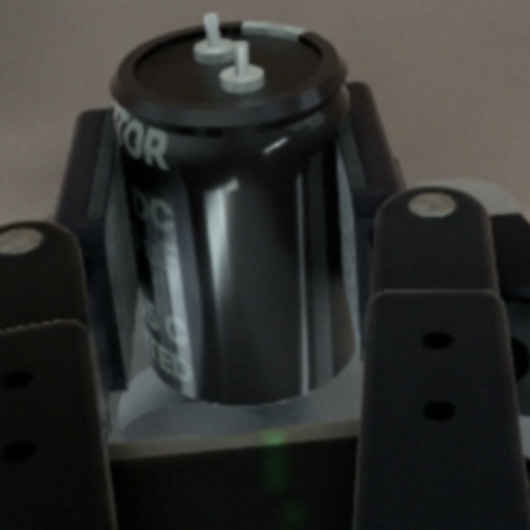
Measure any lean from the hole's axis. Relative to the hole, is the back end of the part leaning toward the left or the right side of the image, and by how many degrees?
Toward the left side, 15 degrees
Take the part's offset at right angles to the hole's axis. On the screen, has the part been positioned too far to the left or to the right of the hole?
It has been positioned too far to the right.
